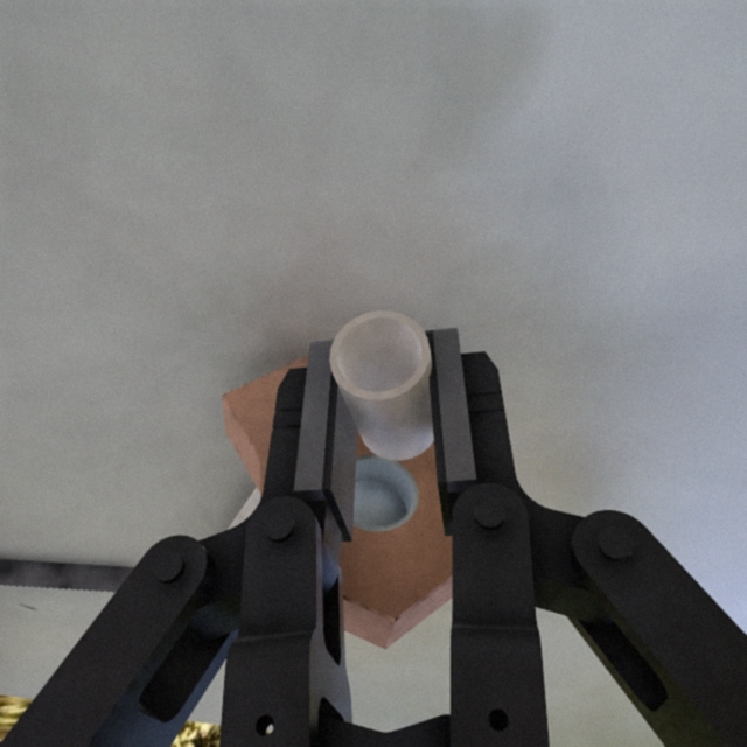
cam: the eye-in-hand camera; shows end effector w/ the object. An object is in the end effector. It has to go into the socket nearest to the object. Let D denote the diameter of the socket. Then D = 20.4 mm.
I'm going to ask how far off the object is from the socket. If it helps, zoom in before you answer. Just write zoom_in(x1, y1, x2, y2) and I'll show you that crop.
zoom_in(170, 230, 520, 580)
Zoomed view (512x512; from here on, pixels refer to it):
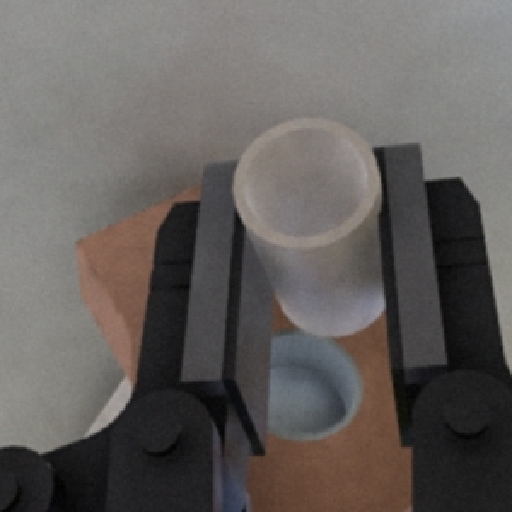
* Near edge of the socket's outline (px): [287, 432]
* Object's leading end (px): [333, 280]
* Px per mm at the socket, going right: 5.6
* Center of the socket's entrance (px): [299, 382]
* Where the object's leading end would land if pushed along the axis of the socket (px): [314, 366]
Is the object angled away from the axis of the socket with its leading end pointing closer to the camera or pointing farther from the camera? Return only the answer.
Farther
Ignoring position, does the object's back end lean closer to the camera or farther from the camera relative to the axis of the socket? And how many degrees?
Closer, 18°
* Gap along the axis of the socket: 25.7 mm
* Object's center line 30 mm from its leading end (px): [309, 195]
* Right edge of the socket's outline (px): [355, 395]
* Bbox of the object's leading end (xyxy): [275, 227, 393, 337]
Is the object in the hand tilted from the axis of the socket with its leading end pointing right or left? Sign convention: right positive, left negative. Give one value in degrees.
11
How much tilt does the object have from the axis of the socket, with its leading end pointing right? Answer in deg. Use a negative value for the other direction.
11
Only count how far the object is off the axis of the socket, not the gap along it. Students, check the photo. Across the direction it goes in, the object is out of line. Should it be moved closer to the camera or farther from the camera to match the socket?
Closer
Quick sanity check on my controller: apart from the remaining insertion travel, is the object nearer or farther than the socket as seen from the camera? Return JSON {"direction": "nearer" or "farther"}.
{"direction": "farther"}
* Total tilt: 21°
